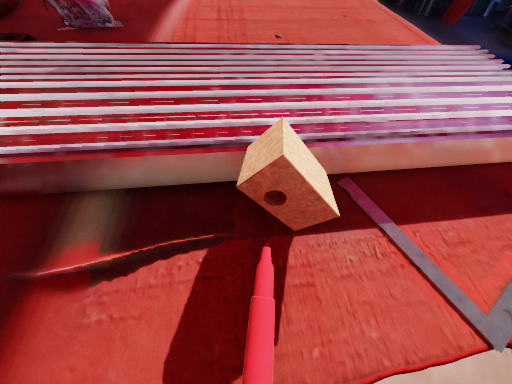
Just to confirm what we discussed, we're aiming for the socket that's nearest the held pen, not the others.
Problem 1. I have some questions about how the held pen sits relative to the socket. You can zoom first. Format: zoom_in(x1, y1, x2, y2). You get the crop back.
zoom_in(200, 150, 340, 290)
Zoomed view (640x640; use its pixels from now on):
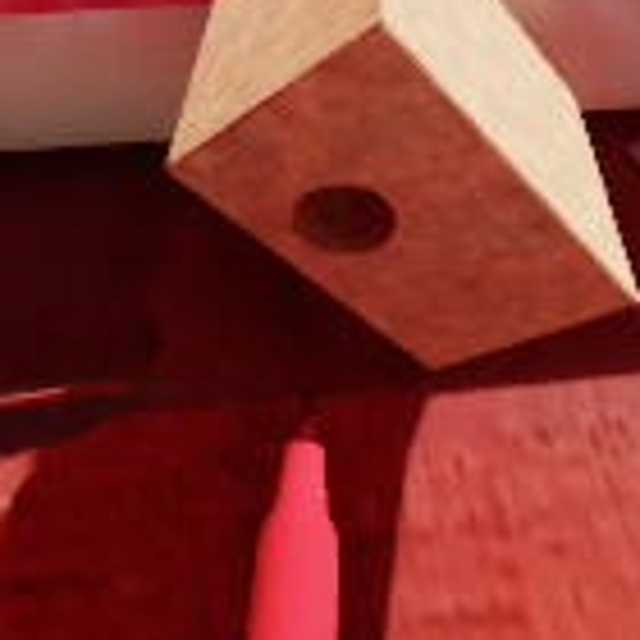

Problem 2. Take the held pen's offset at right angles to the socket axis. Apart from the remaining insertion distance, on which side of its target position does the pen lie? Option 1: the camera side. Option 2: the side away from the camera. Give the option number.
2

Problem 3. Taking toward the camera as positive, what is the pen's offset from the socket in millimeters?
-7.3 mm

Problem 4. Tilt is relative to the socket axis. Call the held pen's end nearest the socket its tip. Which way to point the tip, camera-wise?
Away from the camera.
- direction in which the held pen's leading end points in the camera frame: [0.11, -0.78, 0.62]
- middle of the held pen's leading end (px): (309, 386)
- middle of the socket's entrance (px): (342, 221)

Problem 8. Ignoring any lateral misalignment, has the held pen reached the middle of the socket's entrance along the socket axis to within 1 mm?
no
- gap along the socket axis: 22.3 mm
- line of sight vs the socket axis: 48°

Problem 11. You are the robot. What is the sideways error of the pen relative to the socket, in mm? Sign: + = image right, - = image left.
-3.4 mm

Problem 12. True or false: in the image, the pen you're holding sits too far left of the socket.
True
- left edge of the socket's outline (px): (289, 218)
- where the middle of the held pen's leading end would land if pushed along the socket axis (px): (318, 252)
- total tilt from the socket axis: 5°
